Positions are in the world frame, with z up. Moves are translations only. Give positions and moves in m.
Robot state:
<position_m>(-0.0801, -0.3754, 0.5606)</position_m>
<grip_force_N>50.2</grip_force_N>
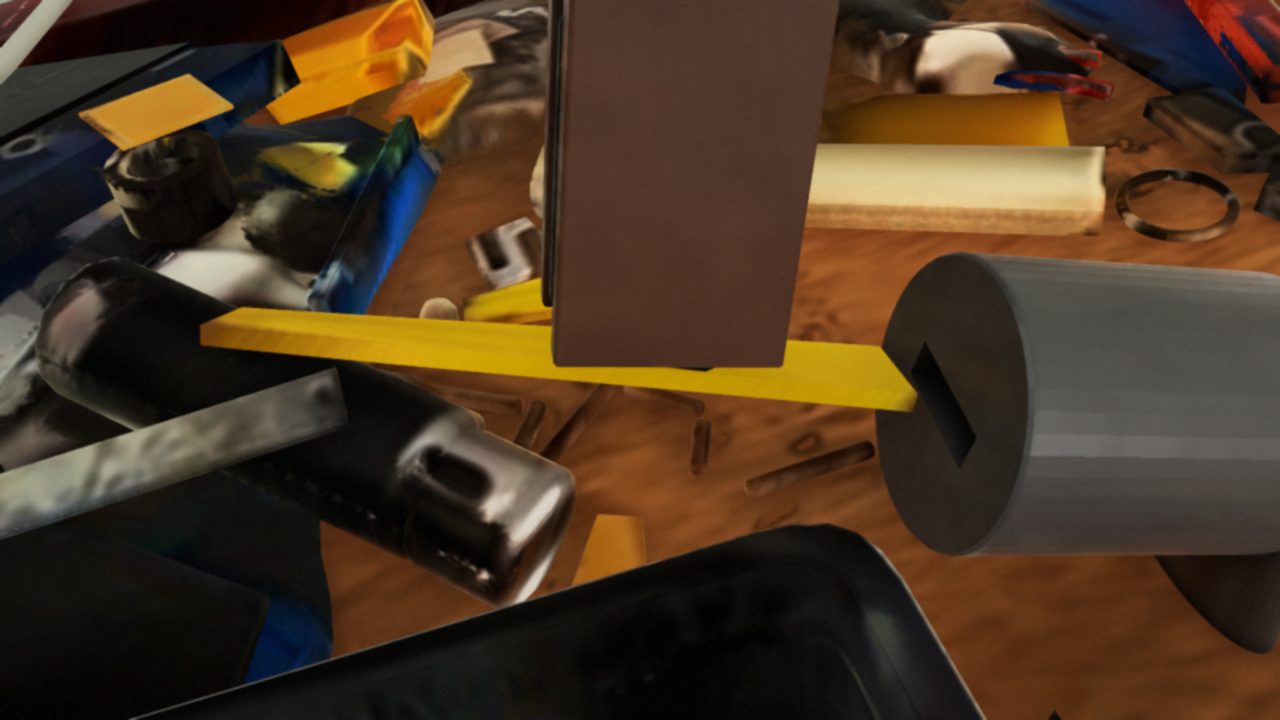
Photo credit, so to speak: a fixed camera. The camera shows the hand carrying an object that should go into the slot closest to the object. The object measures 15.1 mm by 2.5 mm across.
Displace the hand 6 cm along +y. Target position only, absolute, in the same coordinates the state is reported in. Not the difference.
(-0.0801, -0.3154, 0.5606)
